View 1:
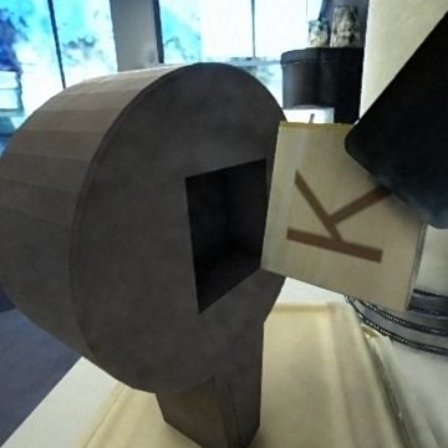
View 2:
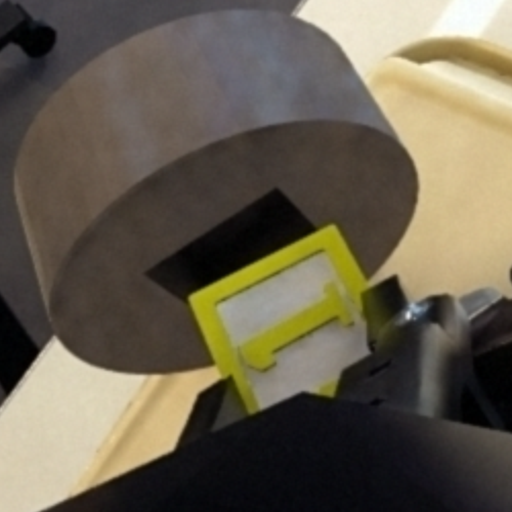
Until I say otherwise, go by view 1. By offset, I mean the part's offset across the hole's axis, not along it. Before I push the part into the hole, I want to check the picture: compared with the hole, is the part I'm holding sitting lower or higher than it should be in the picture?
higher
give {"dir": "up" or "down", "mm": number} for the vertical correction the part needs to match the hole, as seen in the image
{"dir": "down", "mm": 10.9}
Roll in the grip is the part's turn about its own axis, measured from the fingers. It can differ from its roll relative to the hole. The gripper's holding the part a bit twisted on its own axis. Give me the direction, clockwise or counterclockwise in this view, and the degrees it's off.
Clockwise, 10.0°
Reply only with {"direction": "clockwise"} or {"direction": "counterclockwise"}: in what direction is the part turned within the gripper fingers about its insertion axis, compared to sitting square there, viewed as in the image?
{"direction": "clockwise"}
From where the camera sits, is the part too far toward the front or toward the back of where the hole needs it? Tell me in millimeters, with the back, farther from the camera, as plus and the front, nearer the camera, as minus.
+1.4 mm
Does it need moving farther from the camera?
No.
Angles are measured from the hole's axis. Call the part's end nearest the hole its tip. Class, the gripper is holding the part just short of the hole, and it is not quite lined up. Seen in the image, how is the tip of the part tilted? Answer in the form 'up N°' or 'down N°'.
up 2.1°
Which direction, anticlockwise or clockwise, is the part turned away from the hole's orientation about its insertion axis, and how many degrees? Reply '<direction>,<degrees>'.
clockwise,13.1
